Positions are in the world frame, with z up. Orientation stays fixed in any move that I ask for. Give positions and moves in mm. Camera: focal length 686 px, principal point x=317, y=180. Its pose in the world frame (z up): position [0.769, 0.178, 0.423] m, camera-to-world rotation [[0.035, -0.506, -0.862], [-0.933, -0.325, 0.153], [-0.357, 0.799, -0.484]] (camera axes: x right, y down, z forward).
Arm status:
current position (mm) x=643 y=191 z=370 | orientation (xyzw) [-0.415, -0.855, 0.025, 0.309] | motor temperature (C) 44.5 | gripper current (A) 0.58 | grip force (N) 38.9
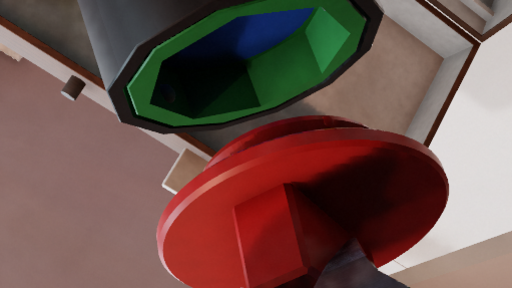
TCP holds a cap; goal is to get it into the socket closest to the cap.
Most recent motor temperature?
44.5 C

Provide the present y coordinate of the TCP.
191
